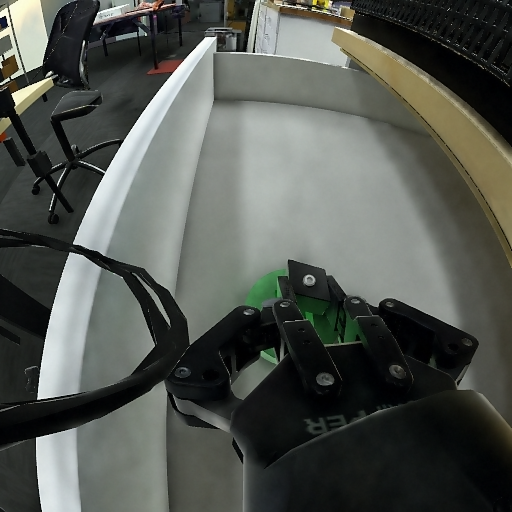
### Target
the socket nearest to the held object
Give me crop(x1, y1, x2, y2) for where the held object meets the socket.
crop(230, 260, 350, 380)
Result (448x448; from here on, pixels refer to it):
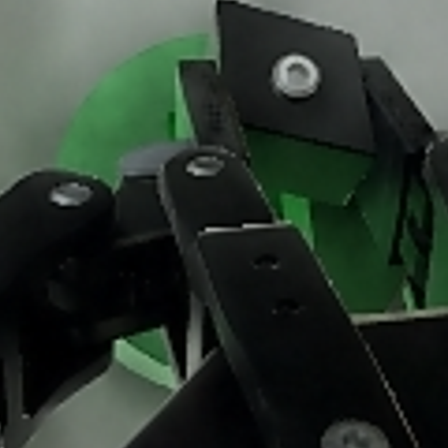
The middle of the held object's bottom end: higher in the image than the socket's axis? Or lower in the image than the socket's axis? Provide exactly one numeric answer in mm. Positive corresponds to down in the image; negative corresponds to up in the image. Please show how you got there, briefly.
Bottom at (272, 132), socket at (241, 195)
Gap along the axis ≈ 4.9 mm
Pushed straight in, it lands at (266, 142)
Its miss has a component of 53.9 px up in the image
Scale that way ≈ 4.83 px/mm
Offset = 53.9 / 4.83 = 11.2 mm
Answer: -11.2
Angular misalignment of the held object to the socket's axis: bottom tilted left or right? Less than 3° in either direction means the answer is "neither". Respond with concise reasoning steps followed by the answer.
Bottom at (272, 132)
20 mm back along its center line: (291, 86)
If it were straight, that would be at (300, 88)
The difference has a component of 9.2 px left
At about 5.49 px/mm, that's 9.2 / 5.49 = 1.7 mm
Its top leans asin(1.7 / 20) = 5° that way, so its bottom points right
Answer: right
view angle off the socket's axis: 23°
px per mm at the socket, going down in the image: 4.9
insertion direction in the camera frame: [-0.08, 0.52, 0.85]
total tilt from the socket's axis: 5°
